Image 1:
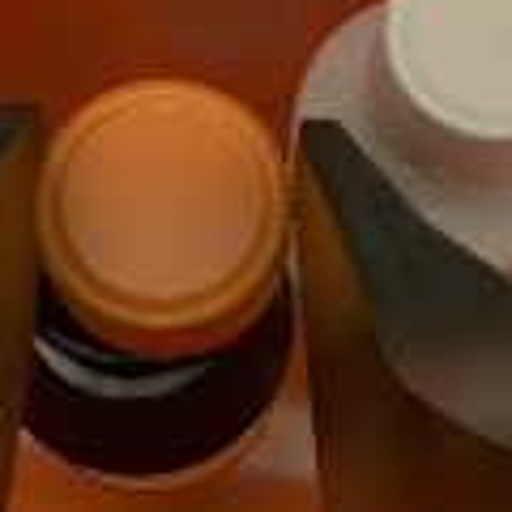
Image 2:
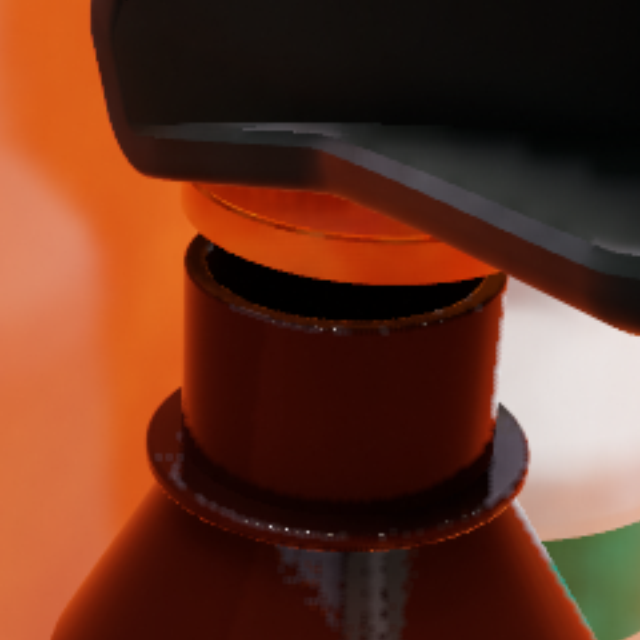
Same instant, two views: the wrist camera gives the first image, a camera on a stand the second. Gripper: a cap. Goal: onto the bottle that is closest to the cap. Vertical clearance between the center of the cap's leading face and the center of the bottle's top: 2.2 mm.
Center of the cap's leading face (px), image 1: [167, 233]
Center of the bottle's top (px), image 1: [124, 262]
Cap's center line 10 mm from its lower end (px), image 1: [164, 214]
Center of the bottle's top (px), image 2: [346, 259]
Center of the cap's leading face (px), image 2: [373, 203]
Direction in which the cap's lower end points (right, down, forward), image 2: [-0.03, 0.88, 0.48]
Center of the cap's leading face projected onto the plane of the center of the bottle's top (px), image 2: [371, 229]
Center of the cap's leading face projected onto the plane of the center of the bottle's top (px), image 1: [168, 237]

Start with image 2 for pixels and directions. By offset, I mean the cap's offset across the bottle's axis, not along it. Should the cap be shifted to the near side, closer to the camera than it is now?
Yes

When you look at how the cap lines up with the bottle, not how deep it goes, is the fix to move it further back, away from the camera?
No

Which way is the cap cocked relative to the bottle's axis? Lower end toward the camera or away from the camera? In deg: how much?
Away, 1 degree
